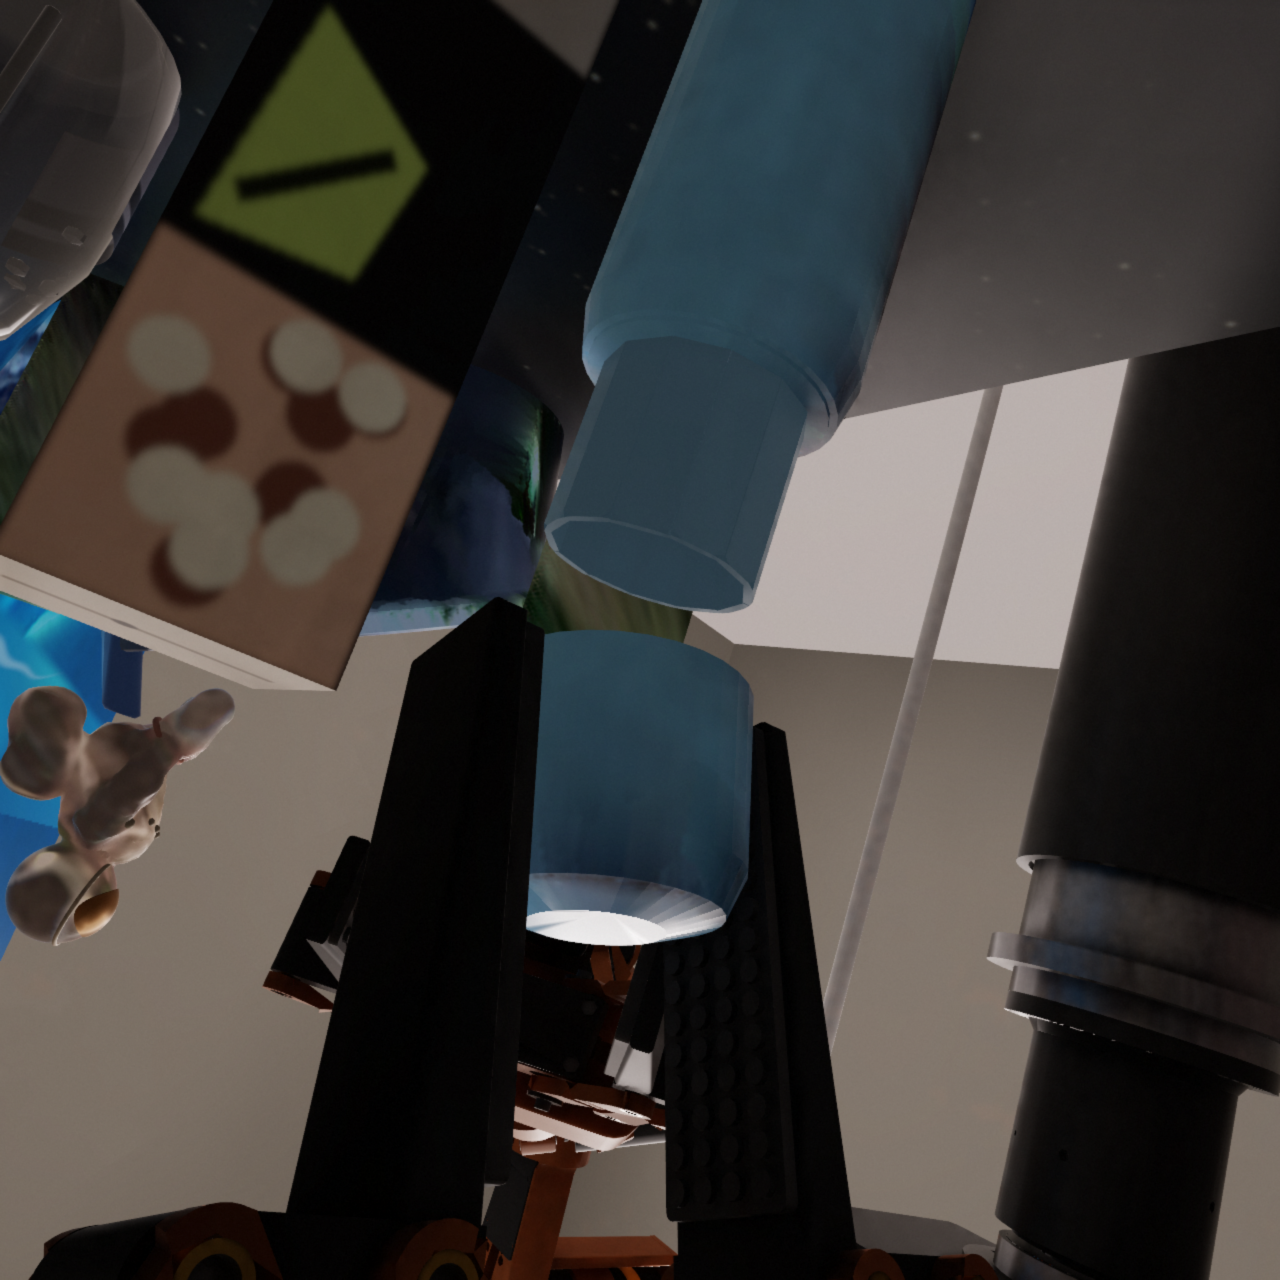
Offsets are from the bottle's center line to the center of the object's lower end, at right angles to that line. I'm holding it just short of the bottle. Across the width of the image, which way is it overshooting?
To the right.
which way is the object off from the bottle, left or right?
right
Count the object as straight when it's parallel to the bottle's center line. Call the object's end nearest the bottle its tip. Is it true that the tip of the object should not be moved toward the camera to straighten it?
No
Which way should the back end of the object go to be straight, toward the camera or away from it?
Away from the camera, by 15°.
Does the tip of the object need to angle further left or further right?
Further right
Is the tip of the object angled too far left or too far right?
Too far left
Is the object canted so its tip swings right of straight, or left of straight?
Left
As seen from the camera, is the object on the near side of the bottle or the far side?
near
